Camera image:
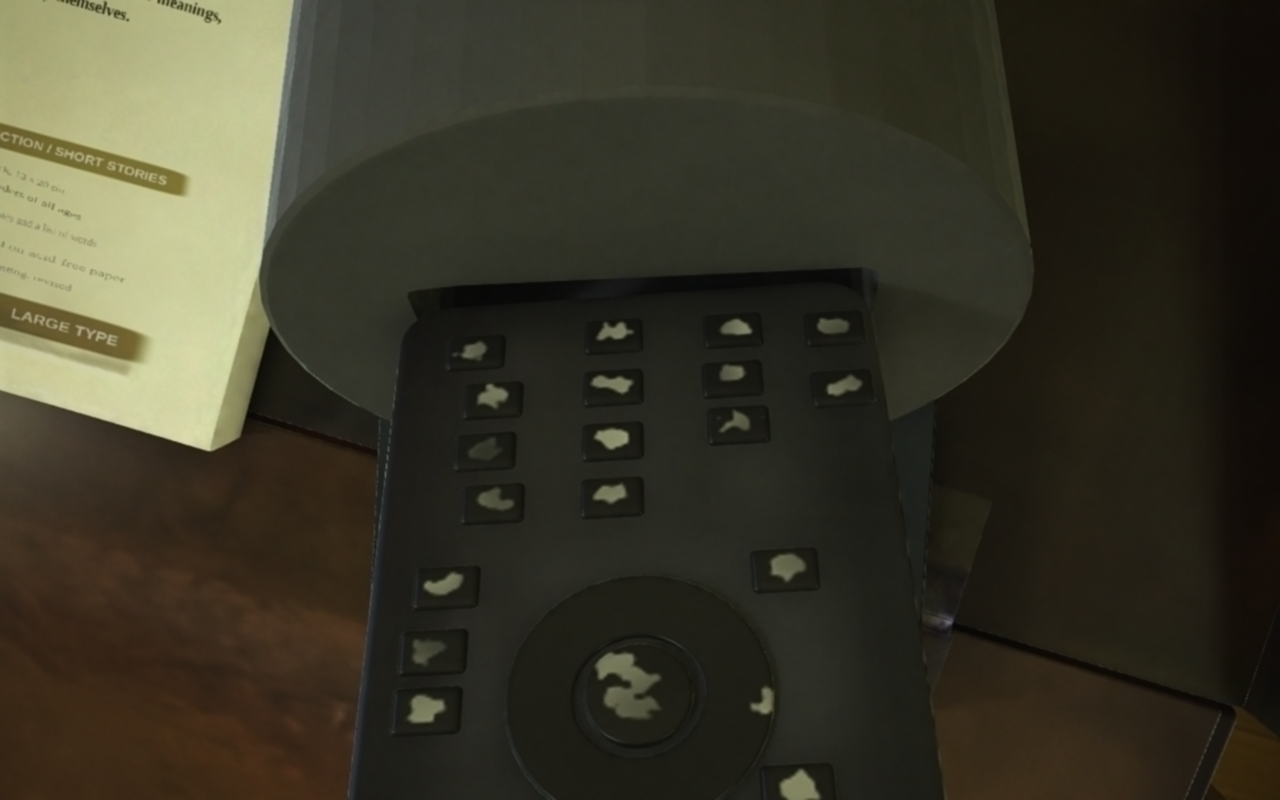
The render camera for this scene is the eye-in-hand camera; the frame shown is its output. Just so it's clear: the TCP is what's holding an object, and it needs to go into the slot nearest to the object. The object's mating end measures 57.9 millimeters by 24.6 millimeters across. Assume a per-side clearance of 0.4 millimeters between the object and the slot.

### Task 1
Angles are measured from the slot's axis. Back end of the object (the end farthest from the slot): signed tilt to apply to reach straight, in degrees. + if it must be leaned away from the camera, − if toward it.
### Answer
12°

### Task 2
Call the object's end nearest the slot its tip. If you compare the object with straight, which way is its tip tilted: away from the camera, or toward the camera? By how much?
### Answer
Away from the camera, 12 degrees

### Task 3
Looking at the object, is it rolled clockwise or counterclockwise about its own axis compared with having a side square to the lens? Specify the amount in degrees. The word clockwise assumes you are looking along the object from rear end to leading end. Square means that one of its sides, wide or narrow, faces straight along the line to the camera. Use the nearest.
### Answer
4° counterclockwise

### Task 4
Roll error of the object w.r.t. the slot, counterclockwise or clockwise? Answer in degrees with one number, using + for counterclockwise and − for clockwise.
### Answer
1

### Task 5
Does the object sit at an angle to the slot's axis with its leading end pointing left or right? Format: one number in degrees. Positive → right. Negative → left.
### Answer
0

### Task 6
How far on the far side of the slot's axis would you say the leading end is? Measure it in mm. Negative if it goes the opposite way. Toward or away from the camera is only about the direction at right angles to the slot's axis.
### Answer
0

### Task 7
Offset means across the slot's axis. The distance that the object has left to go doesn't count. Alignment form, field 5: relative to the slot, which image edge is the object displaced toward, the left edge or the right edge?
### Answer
Left edge
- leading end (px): (640, 348)
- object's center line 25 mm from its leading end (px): (643, 511)
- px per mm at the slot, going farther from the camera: 3.6
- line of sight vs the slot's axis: 62°
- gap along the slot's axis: 3 mm
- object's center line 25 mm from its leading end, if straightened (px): (642, 530)
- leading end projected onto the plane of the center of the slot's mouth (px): (640, 325)
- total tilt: 12°
